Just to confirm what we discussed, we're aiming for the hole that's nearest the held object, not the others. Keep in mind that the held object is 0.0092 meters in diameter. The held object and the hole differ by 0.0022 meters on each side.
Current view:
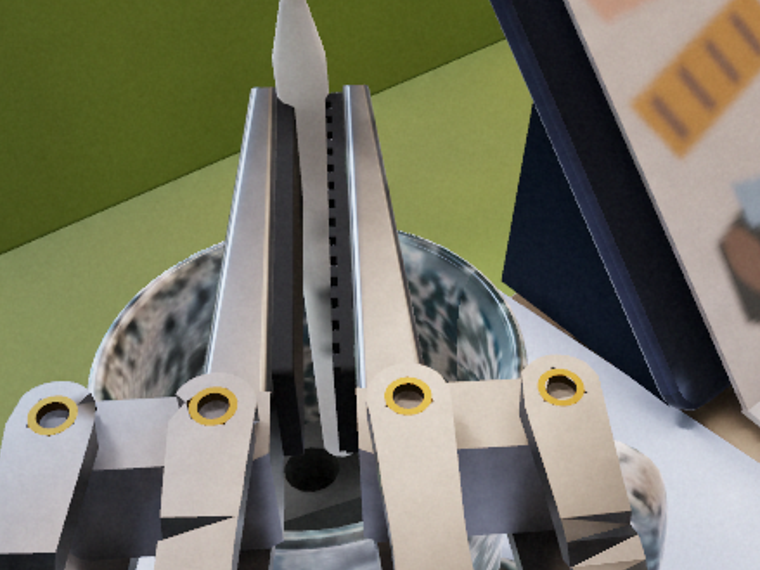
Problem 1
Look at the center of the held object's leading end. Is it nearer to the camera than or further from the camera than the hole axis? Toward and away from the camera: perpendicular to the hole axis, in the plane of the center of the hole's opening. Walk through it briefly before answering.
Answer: Bottom at (342, 445), hole at (311, 469)
Gap along the axis ≈ 2.0 mm
Pushed straight in, it lands at (343, 450)
Its miss has a component of 13.6 px further from the camera
Scale that way ≈ 3.17 px/mm
Offset = 13.6 / 3.17 = 4.3 mm
So: Further
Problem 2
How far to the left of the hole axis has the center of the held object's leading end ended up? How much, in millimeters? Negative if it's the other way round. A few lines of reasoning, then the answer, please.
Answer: Bottom at (342, 445), hole at (311, 469)
Gap along the axis ≈ 2.0 mm
Pushed straight in, it lands at (343, 450)
Its miss has a component of 33.6 px to the right
Scale that way ≈ 4.05 px/mm
Offset = 33.6 / 4.05 = 8.3 mm
So: -8.3
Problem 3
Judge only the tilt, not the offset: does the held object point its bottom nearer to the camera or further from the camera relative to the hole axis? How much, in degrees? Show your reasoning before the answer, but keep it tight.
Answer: If it were straight, the held object would be seen about 39° from end-on
It's seen about 36° from end-on
Its top leans 39 - 36 = 3° nearer to the camera, so its bottom points further from the camera
So: 3 deg further
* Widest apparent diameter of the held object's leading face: 33 px
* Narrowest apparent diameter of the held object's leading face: 27 px
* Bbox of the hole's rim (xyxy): [284, 447, 338, 491]
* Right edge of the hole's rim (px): (339, 465)
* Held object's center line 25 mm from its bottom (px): (335, 382)
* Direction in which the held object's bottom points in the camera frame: [0.00, 0.69, 0.73]
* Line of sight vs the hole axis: 38 deg
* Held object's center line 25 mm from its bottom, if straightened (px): (335, 377)
